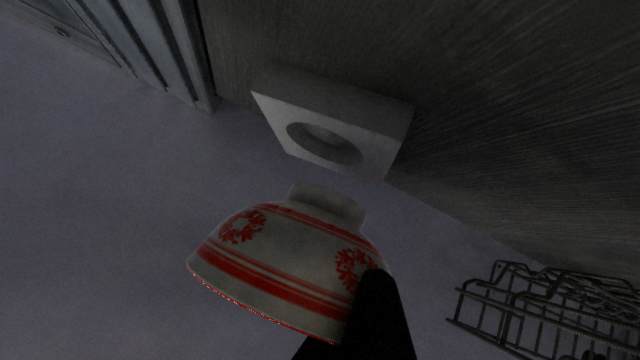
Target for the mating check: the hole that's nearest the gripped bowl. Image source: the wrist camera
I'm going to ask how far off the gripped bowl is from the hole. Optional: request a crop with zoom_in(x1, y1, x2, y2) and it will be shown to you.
zoom_in(180, 70, 450, 340)
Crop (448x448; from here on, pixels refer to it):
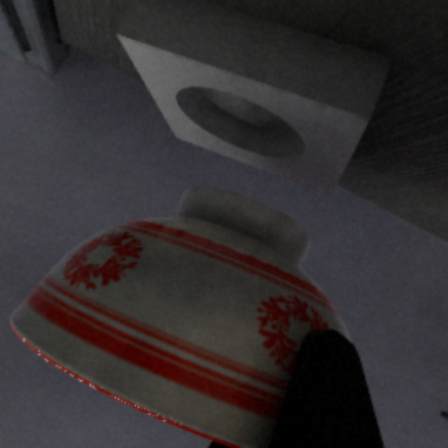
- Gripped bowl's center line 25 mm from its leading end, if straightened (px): [220, 279]
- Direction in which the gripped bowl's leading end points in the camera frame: [0.37, -0.89, 0.28]
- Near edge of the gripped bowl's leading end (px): [258, 200]
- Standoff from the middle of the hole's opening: 30.9 mm
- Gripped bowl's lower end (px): [247, 215]
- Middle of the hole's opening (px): [239, 125]
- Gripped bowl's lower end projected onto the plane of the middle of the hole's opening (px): [278, 141]
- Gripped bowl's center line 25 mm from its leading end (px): [222, 279]
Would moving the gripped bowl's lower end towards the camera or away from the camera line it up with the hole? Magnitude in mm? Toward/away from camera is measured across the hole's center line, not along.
1.4 mm away
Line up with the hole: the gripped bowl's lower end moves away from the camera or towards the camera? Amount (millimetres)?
1.4 mm away
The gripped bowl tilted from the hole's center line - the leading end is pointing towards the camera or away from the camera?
Away
